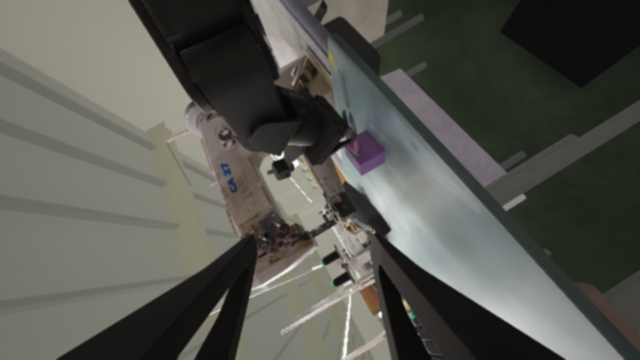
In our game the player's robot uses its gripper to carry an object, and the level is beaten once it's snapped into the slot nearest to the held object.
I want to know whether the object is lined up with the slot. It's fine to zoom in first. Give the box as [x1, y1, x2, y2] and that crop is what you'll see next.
[300, 80, 400, 180]
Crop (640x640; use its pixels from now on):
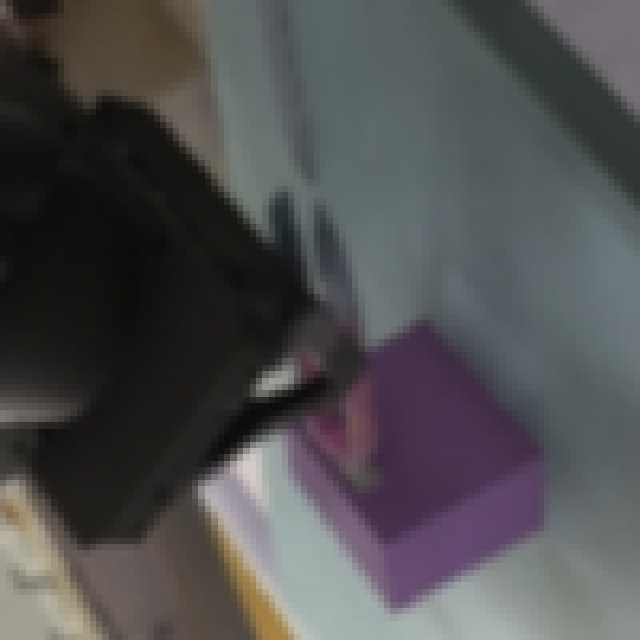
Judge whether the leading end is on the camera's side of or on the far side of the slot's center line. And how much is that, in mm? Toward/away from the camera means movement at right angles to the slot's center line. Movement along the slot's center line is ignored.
Hard to tell from this view: probably between 3.0 mm to the camera's side and 8.0 mm to the far side. I'd look again from closer, or from another side.
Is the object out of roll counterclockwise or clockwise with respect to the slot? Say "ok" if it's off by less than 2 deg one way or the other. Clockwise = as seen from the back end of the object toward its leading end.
Counterclockwise
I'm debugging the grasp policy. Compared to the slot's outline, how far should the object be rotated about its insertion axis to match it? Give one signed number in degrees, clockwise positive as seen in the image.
13.6°
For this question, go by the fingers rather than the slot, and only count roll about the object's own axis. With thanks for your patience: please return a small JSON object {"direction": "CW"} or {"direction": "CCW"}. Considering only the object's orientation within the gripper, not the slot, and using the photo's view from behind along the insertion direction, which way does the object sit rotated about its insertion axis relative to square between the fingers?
{"direction": "CCW"}
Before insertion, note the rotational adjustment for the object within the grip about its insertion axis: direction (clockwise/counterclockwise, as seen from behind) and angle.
Clockwise, 10.7°
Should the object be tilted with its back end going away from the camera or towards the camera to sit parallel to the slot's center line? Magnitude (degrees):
Towards, 0.1 deg
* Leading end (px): (343, 450)
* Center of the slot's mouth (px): (343, 454)
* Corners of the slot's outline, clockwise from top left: (308, 431), (331, 418), (378, 477), (354, 491)
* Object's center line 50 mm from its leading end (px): (323, 345)
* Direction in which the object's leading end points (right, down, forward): [0.25, 0.46, 0.85]
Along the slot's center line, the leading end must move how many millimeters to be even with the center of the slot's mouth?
Can't tell exactly at this size: probably 0 to 26 mm. A closer look would help.
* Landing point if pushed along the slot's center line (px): (344, 453)
